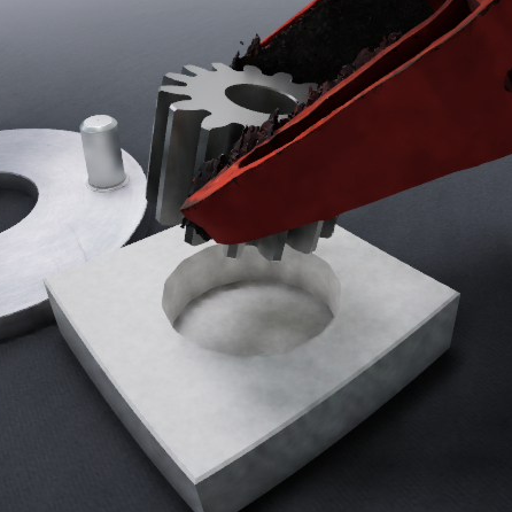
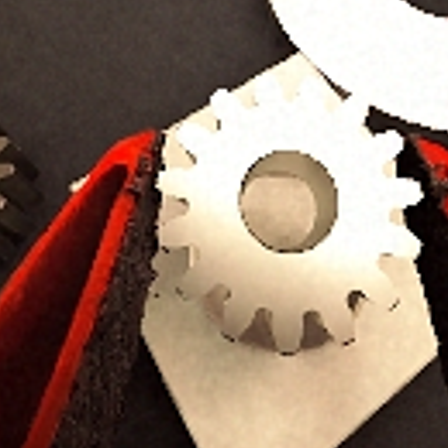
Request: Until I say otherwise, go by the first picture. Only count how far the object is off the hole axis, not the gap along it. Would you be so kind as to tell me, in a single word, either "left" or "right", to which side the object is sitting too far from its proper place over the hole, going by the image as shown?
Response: left

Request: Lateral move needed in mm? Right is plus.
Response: 0.8 mm

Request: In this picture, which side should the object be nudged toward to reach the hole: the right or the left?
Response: It should be nudged toward the right.

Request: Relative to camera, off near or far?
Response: Near

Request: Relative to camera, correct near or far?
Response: Far

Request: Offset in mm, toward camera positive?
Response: 2.4 mm

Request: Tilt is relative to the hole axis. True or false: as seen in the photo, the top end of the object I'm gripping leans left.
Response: False

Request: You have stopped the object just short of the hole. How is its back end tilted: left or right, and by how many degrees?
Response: Right, 13°

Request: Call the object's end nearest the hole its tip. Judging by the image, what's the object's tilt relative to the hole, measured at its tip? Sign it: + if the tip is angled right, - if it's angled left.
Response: -13°
